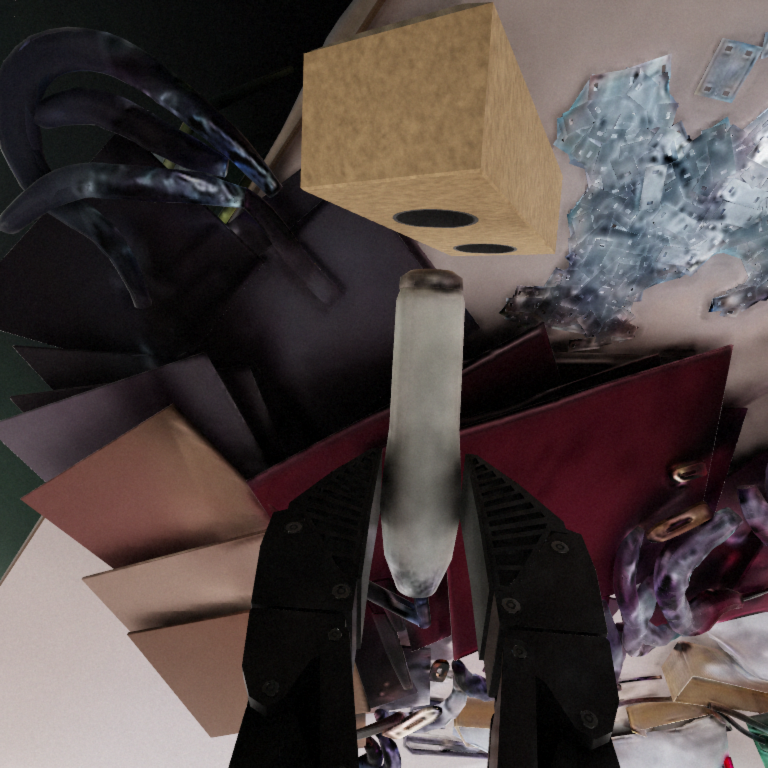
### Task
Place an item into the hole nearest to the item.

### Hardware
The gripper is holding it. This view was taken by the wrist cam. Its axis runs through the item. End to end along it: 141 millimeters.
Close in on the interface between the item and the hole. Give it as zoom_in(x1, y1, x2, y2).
zoom_in(150, 140, 620, 610)
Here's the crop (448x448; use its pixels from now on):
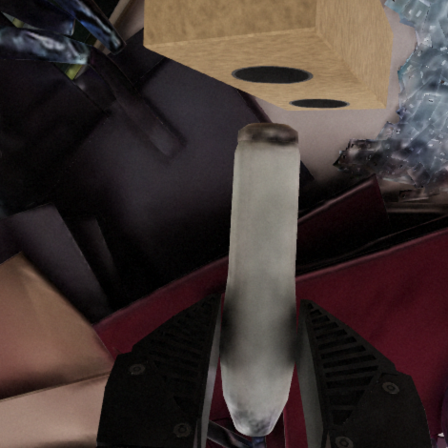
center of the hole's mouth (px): (271, 75)
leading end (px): (268, 125)
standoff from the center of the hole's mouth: 19.8 mm
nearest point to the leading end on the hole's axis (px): (268, 127)
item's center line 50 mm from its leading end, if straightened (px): (260, 253)
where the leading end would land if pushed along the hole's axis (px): (272, 71)
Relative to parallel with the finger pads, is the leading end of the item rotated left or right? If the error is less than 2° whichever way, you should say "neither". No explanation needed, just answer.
neither
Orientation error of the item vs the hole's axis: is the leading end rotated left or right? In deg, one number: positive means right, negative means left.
-1
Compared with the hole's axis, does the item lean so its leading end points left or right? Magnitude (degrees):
left, 1°
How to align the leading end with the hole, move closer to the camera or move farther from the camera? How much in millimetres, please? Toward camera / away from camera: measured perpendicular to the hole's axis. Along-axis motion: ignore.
farther, 6.6 mm
